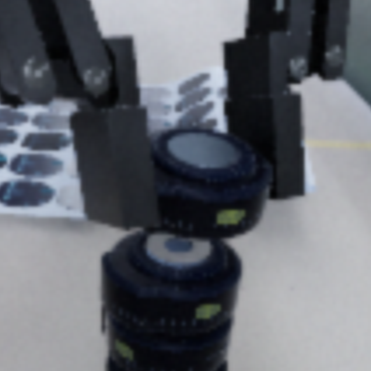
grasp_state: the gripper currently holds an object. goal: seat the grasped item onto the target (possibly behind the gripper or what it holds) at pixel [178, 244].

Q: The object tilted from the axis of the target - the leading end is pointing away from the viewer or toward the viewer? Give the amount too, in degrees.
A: 5 deg away
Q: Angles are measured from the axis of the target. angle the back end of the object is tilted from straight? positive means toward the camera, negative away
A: +5°
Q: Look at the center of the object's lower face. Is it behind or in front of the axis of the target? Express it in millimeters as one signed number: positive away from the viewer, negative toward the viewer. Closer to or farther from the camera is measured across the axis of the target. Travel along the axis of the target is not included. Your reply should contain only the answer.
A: -0.7
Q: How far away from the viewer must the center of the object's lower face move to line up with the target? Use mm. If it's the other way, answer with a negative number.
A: 0.7
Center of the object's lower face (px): (190, 201)
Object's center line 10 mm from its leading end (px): (197, 159)
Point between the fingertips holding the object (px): (196, 193)
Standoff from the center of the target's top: 10.7 mm
